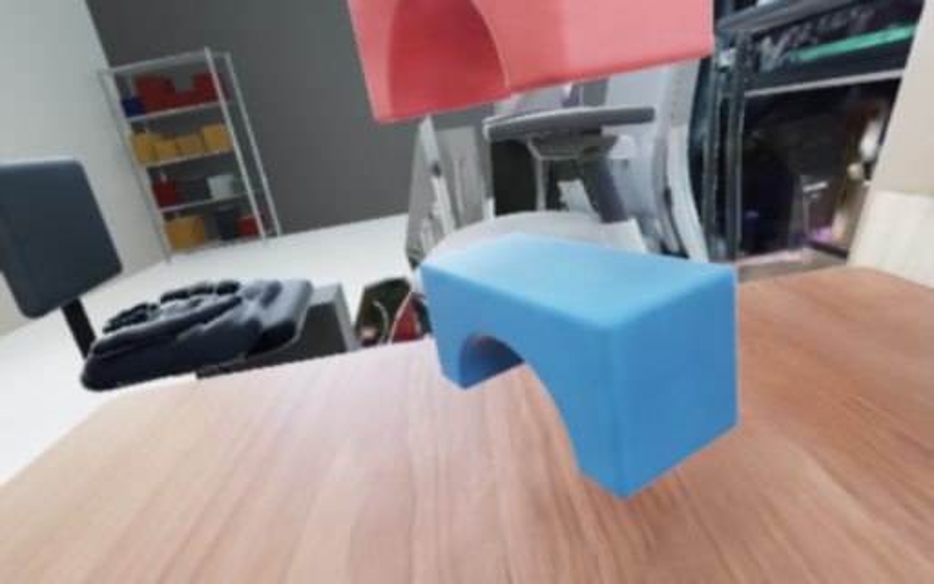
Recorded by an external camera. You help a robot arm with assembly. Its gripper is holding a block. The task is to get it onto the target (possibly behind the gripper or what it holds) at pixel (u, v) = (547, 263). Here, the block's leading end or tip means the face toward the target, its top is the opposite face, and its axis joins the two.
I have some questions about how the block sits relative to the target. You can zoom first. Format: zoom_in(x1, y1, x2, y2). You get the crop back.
zoom_in(240, 0, 820, 580)
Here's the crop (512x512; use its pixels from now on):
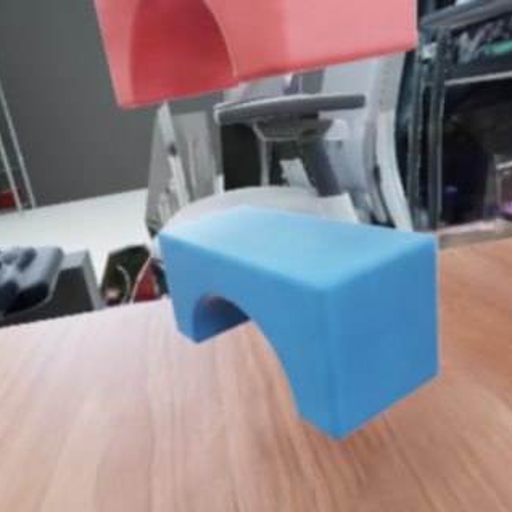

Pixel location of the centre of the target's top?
(270, 232)

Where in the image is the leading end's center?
(239, 85)

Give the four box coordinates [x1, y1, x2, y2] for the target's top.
[153, 203, 441, 287]

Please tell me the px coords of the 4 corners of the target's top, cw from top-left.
(153, 231), (243, 203), (441, 233), (320, 287)

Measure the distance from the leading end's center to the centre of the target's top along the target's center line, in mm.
31.0 mm

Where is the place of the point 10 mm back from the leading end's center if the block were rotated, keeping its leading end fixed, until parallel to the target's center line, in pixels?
(231, 31)

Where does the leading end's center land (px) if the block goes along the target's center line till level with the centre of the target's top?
(260, 231)

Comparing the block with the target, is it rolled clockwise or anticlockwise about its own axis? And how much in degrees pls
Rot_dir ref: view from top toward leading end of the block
Anticlockwise, 1 degree

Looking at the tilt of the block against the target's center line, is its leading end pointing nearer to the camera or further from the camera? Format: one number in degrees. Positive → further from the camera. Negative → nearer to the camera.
+1

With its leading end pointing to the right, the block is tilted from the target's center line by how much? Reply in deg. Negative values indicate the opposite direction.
0

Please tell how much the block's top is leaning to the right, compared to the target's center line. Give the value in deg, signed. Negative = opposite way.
0

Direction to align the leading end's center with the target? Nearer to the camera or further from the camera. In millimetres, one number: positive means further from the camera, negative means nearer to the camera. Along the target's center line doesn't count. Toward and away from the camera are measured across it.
-1.5

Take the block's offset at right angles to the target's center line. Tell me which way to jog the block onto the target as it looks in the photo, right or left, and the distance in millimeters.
Right, 2.1 millimeters

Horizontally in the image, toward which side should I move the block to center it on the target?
The right.
